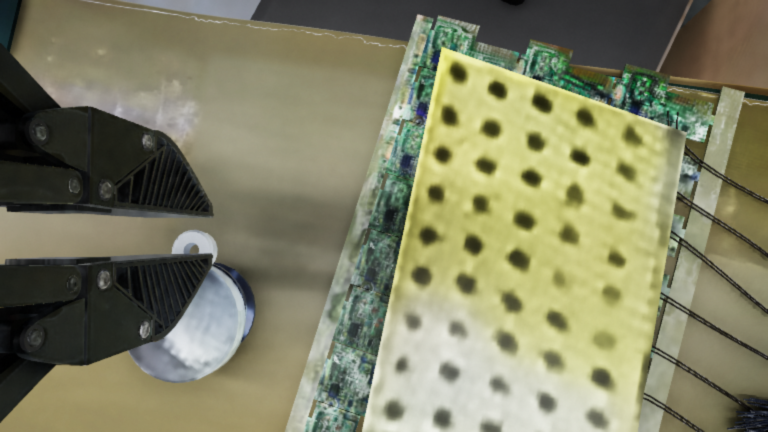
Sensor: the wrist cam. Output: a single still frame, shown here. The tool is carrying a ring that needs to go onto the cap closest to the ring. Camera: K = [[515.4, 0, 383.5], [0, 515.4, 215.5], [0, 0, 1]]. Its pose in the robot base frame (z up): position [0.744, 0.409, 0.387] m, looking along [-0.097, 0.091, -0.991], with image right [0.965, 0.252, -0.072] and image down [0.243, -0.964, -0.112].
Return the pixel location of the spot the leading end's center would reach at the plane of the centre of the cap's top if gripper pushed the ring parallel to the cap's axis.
(202, 252)
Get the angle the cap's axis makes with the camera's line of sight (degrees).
26°
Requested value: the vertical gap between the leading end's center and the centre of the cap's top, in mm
4.7 mm
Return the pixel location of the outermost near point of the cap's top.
(237, 318)
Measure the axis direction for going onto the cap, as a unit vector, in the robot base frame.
[0.00, 0.00, -1.00]
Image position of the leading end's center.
(197, 251)
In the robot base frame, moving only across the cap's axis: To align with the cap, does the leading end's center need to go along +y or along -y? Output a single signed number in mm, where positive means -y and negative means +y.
27.7
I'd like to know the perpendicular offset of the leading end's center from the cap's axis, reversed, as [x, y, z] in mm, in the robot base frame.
[-1.4, -27.7, 0.0]
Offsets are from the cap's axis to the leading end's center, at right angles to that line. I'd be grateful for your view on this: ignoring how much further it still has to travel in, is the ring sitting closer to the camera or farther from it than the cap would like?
closer
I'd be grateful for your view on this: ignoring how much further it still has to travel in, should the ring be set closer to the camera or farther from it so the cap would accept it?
farther
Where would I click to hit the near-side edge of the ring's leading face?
(217, 250)
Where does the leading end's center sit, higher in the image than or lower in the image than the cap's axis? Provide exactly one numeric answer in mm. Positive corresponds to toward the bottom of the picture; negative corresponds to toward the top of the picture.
-25.9
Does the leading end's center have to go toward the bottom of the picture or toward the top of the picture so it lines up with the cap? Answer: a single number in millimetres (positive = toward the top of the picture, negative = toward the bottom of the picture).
-25.9
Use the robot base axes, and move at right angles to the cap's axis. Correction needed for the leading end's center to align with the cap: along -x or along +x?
-x
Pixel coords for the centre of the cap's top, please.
(178, 321)
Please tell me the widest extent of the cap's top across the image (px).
123 px
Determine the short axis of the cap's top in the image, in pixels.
115 px
